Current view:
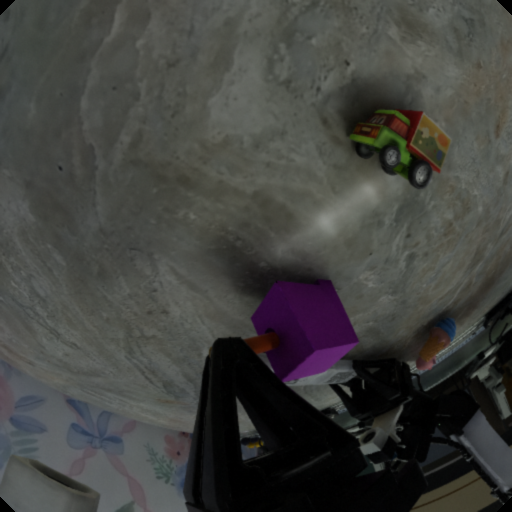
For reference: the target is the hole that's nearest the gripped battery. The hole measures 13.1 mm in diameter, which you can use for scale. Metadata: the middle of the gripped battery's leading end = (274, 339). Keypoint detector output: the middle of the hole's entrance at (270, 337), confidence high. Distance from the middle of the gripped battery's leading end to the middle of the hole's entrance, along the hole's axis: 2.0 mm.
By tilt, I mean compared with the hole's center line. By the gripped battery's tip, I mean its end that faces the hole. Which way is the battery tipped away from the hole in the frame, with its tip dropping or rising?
rising
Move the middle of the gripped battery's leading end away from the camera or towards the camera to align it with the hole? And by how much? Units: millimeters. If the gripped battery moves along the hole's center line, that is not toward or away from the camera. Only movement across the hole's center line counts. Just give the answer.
7 mm away
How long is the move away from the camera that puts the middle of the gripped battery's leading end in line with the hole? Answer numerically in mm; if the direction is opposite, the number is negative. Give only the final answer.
7
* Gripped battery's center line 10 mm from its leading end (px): (262, 343)
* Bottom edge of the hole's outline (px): (270, 347)
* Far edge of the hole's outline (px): (264, 338)
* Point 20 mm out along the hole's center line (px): (243, 339)
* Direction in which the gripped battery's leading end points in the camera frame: [0.77, 0.01, 0.64]
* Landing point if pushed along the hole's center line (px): (277, 339)
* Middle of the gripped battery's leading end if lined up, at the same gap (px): (267, 337)
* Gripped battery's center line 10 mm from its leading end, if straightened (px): (261, 340)
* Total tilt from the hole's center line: 10 degrees
